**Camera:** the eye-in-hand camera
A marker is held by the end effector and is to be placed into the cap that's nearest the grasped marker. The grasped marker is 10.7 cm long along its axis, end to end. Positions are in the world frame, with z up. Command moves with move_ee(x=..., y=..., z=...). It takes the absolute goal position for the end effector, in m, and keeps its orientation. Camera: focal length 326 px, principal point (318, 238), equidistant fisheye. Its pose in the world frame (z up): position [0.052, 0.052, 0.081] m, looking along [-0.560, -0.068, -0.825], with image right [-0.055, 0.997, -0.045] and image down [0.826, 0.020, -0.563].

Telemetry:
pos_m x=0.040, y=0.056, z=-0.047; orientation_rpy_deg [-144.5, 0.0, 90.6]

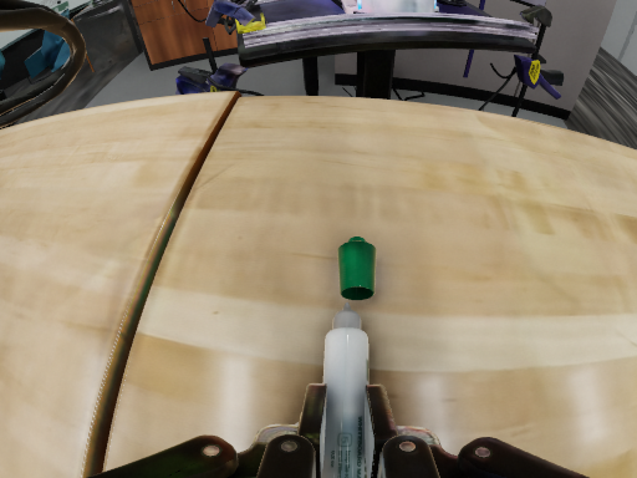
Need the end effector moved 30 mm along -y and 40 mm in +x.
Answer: move_ee(x=0.080, y=0.026, z=-0.047)
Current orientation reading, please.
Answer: [-144.5, 0.0, 90.6]
